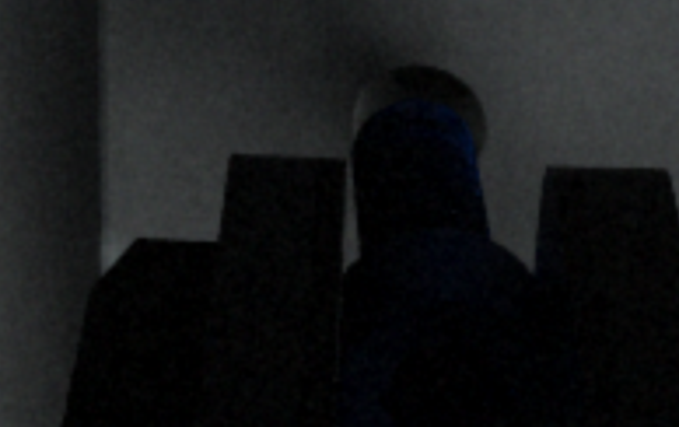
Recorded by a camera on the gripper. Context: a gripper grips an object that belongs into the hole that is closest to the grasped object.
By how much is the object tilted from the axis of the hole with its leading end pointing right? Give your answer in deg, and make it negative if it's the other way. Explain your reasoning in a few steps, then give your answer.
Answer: Leading end at (412, 151)
20 mm back along its center line: (434, 316)
If it were straight, that would be at (376, 304)
The difference has a component of 60.0 px right
At about 17.0 px/mm, that's 60.0 / 17.0 = 3.5 mm
Its back end leans asin(3.5 / 20) = 10° that way, so its leading end points left
Answer: -10
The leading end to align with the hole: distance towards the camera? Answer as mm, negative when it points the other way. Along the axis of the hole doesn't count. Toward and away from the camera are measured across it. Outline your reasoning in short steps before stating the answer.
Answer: Leading end at (412, 151), hole at (419, 126)
Gap along the axis ≈ 4.7 mm
Pushed straight in, it lands at (419, 121)
Its miss has a component of 5.4 px closer to the camera
Scale that way ≈ 12.96 px/mm
Offset = 5.4 / 12.96 = 0.4 mm
Answer: -0.4
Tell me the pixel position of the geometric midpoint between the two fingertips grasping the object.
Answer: (442, 364)
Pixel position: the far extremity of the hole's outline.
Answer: (405, 182)
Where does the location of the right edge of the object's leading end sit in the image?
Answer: (473, 161)
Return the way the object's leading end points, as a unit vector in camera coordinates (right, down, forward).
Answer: [-0.02, -0.45, 0.89]
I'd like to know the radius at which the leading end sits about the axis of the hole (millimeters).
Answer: 0.4 mm
